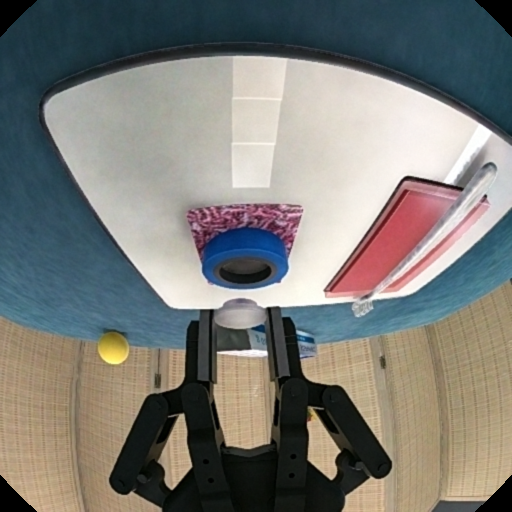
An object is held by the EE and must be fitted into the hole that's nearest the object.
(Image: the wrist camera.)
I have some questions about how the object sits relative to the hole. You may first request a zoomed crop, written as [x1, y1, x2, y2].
[170, 220, 300, 350]
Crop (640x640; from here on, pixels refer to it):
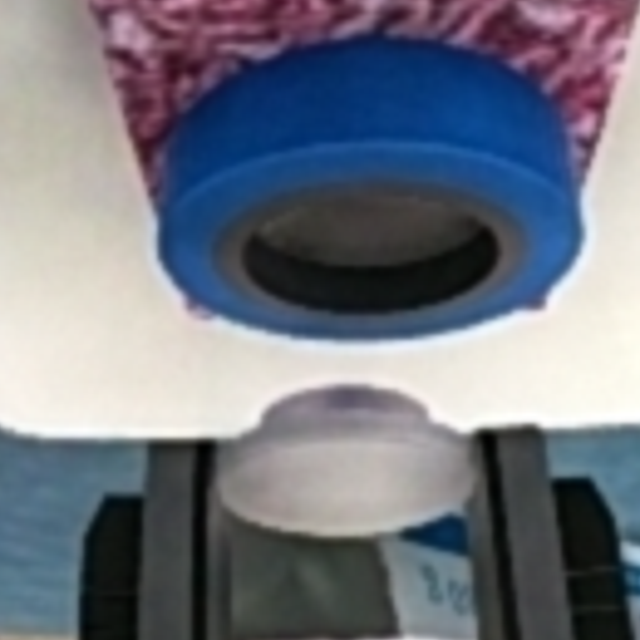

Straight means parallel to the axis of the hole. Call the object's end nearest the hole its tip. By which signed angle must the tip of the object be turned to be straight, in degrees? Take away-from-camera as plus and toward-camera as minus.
-6°

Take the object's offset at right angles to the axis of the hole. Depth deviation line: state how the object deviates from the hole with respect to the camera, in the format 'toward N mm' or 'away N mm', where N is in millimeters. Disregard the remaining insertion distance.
away 3 mm

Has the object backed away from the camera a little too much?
Yes

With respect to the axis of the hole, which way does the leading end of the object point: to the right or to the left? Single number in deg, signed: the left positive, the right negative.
1

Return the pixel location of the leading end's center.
(344, 423)

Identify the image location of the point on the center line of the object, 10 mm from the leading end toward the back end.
(348, 506)

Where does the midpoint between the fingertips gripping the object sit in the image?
(348, 519)

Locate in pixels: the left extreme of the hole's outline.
(241, 264)

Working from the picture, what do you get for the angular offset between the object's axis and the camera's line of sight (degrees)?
65

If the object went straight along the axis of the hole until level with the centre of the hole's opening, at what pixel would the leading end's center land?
(341, 273)

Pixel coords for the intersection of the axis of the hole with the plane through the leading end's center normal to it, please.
(376, 413)
